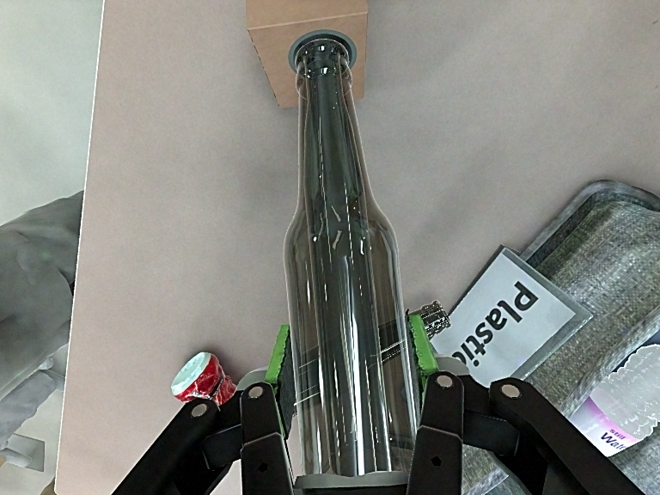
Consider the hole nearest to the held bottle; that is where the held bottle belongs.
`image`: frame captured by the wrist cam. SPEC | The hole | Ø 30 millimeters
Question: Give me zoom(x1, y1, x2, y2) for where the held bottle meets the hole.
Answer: zoom(160, 0, 520, 360)
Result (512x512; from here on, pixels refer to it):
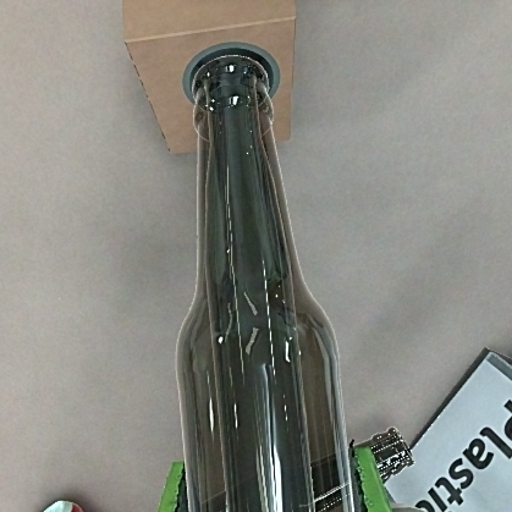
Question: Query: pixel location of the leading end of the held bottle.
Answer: (229, 80)
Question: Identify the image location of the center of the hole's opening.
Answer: (231, 83)
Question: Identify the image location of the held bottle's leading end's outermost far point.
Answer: (231, 103)
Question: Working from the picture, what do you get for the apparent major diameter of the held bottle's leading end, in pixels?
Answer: 75 px
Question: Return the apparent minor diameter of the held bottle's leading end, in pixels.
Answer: 51 px
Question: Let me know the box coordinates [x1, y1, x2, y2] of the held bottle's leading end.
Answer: [192, 52, 267, 104]
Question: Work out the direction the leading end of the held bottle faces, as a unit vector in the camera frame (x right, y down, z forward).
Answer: [-0.09, -0.99, 0.06]
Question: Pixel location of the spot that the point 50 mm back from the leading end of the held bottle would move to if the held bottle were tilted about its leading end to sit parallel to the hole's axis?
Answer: (241, 220)
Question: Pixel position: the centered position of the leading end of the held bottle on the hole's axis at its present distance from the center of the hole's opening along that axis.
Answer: (232, 94)
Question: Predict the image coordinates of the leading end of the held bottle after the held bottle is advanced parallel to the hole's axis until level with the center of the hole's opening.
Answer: (228, 68)
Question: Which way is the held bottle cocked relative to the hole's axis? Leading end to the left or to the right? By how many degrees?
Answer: left, 1 degree
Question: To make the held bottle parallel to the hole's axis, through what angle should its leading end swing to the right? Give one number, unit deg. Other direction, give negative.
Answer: 1
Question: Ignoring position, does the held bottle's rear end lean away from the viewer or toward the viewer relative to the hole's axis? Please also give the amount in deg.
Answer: away, 5 degrees
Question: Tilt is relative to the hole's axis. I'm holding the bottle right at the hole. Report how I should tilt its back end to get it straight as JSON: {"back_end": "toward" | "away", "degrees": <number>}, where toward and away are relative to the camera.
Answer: {"back_end": "toward", "degrees": 5}
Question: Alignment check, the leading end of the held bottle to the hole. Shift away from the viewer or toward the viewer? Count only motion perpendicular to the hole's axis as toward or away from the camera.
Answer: away
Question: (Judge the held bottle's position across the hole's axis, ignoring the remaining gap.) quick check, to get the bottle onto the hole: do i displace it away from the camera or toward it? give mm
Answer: away from the camera, 6.5 mm
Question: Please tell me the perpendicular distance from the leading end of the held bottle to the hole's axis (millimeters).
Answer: 6.6 mm
